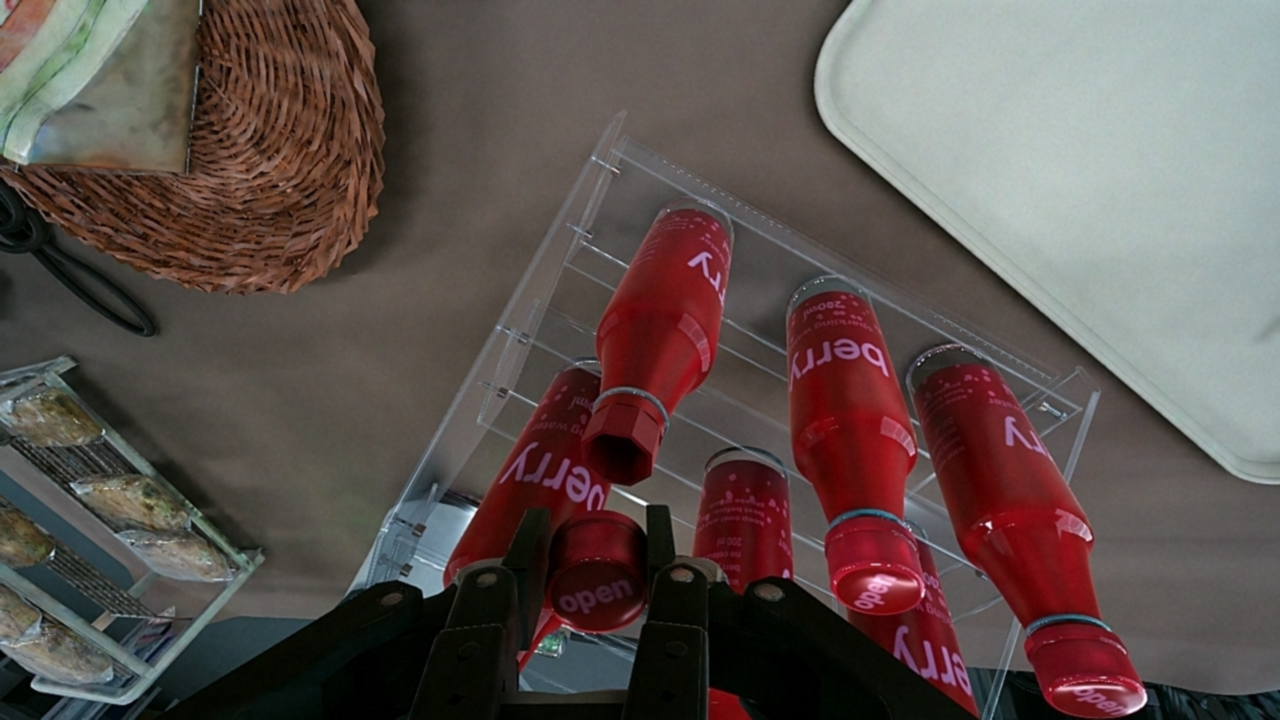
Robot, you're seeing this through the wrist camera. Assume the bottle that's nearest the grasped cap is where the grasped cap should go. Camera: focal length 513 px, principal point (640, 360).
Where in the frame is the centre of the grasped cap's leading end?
(600, 550)

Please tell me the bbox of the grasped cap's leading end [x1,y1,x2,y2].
[550, 509, 649, 587]

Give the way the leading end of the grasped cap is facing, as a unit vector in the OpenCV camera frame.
[-0.02, -0.37, 0.93]

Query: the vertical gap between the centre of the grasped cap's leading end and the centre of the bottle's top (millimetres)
19.9

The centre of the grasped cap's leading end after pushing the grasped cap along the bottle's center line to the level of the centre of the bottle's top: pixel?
(616, 497)

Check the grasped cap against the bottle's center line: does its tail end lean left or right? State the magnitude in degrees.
10° right

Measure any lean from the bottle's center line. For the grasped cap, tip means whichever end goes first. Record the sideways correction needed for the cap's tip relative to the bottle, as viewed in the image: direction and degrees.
Right, 10°

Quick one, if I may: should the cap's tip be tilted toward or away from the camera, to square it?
Toward

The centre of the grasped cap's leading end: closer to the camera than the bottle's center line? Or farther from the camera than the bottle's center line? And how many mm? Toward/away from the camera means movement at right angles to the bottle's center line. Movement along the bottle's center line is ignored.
17.4 mm farther

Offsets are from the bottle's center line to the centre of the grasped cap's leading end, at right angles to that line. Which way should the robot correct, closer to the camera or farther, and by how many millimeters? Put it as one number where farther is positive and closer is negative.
-17.4 mm
